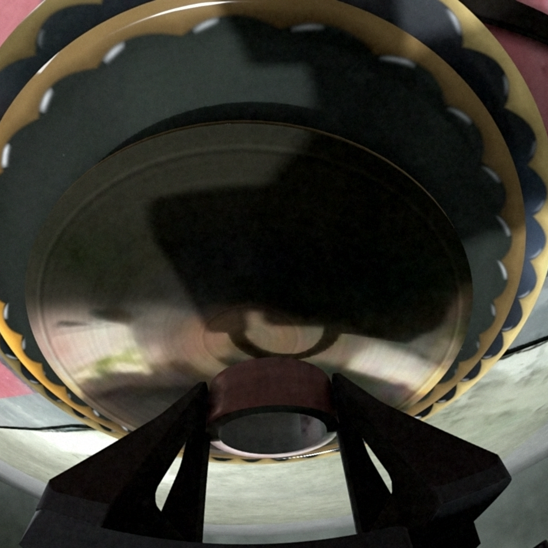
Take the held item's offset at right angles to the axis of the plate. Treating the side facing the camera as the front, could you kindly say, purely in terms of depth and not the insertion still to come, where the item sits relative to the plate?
In front of it
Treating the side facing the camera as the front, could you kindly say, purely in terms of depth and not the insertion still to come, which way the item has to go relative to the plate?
Toward the back
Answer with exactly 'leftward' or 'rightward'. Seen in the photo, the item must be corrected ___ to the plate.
leftward
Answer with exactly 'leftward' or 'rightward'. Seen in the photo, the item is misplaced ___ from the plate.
rightward
